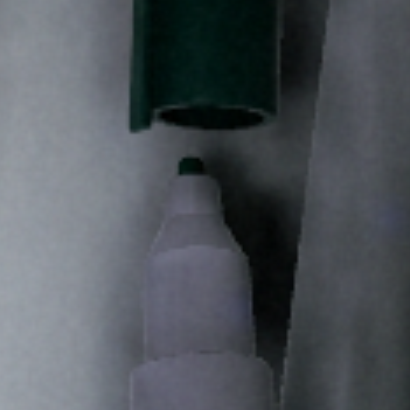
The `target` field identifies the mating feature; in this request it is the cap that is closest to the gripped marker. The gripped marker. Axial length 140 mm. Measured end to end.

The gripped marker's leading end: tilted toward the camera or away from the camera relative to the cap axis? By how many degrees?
away, 19 deg
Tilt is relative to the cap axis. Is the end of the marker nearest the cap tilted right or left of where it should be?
left
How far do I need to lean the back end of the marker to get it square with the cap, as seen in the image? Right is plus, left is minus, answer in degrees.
-4°
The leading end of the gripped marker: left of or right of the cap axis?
left
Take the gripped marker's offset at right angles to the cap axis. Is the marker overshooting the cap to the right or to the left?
left
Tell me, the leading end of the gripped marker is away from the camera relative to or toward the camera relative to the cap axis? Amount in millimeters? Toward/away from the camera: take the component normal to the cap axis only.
away, 4 mm
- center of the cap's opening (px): (211, 117)
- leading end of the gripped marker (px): (190, 158)
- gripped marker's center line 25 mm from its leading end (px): (198, 334)
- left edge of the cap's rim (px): (158, 116)
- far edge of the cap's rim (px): (210, 128)
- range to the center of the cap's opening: 14.1 cm
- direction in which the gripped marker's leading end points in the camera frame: [-0.05, -0.91, 0.40]
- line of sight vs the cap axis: 78 deg
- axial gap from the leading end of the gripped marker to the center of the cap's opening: 5 mm
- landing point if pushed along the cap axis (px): (191, 123)
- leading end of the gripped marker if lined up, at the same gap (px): (210, 153)
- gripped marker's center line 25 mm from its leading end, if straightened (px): (184, 345)
